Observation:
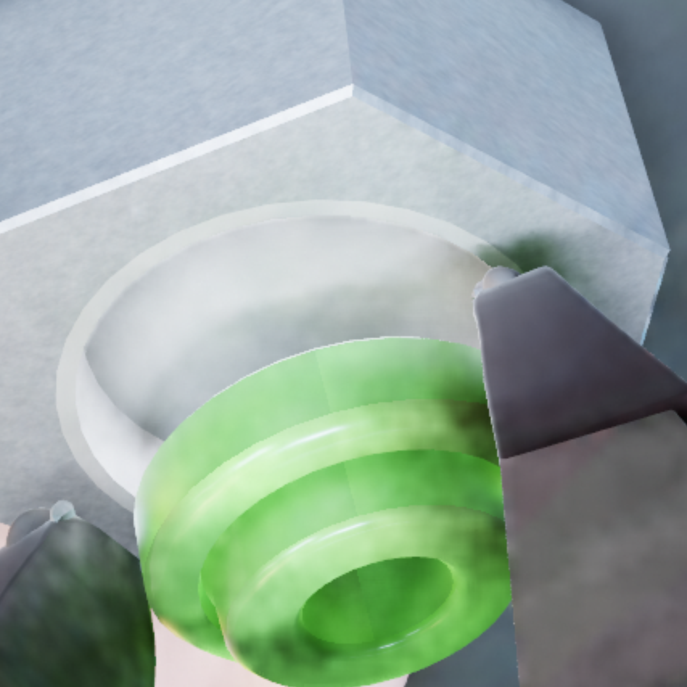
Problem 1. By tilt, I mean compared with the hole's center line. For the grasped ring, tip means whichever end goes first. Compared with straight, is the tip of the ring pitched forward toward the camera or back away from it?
The tip is pitched forward toward the camera.

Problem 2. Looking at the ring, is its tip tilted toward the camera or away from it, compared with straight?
toward

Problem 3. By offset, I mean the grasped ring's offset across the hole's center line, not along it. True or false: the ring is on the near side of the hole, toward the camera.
False

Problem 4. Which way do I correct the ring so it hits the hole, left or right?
left

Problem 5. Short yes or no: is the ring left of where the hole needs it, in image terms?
No

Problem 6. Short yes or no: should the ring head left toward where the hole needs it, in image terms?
Yes

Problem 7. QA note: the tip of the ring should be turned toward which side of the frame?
Right

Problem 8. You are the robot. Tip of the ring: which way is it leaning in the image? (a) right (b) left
b

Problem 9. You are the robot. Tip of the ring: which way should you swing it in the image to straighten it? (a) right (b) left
a
